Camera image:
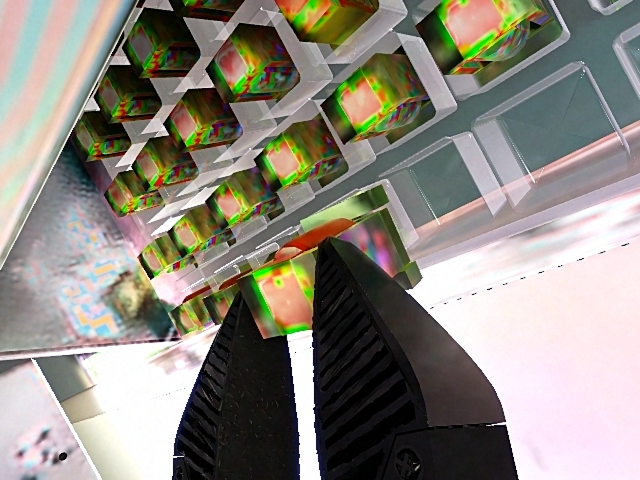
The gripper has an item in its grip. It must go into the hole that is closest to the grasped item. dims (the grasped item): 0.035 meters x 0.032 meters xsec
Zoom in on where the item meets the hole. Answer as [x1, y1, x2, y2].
[250, 80, 560, 390]
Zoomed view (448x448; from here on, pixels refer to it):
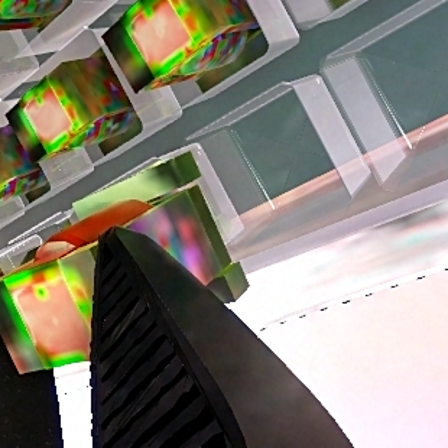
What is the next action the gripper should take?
Turn the item 5.0° counterclockwise, as seen from its rear end. Move the item 6.7 mm right and 6.8 mm up in the image. Then guide it straight in.
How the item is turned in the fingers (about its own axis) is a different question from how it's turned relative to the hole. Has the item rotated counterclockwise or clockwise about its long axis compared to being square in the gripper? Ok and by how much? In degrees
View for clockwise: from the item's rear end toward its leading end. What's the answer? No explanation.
6.6° clockwise
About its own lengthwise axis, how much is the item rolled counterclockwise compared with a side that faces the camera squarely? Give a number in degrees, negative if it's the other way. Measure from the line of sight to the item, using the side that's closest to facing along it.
-13.0
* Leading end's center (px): (175, 231)
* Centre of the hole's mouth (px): (260, 172)
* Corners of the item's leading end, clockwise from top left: (113, 192), (192, 158), (243, 273), (160, 296)
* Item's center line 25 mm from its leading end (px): (124, 266)
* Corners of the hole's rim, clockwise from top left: (176, 142), (287, 77), (356, 206), (236, 254)
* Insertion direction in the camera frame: [0.56, -0.31, 0.76]
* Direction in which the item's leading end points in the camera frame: [0.55, -0.31, 0.77]
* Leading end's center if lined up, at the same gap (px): (200, 211)
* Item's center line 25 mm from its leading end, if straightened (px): (123, 266)
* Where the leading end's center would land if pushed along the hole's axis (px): (237, 189)
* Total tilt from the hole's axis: 0.9°
